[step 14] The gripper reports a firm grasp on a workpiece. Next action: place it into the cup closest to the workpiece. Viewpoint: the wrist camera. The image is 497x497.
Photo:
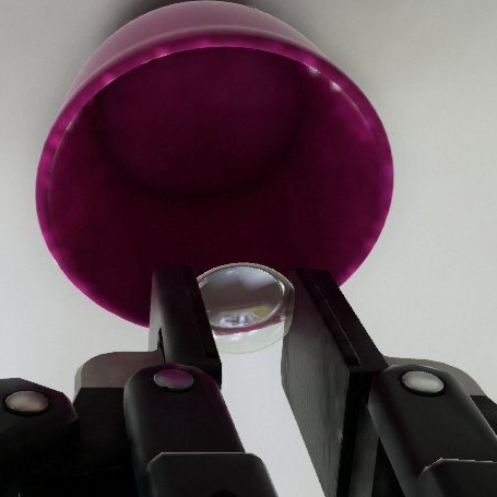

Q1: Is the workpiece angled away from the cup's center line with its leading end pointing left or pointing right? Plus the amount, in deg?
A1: right, 2°
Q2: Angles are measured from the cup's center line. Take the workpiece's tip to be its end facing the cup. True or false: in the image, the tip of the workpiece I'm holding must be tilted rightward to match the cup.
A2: False
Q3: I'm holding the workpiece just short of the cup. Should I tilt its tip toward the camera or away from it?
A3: Away from the camera.
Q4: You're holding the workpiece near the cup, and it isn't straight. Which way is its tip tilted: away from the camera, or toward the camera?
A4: toward
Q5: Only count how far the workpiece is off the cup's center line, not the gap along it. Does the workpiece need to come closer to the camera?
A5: Yes.
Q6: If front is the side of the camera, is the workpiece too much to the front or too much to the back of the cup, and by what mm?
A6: Too much to the back, 17.1 mm.
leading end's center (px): (237, 296)
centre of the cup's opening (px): (214, 199)
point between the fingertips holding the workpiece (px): (235, 324)
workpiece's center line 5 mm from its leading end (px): (240, 319)
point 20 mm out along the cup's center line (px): (228, 275)
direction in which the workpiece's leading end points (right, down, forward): [-0.01, -0.60, 0.80]
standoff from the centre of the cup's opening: 4.2 mm
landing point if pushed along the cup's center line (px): (234, 281)
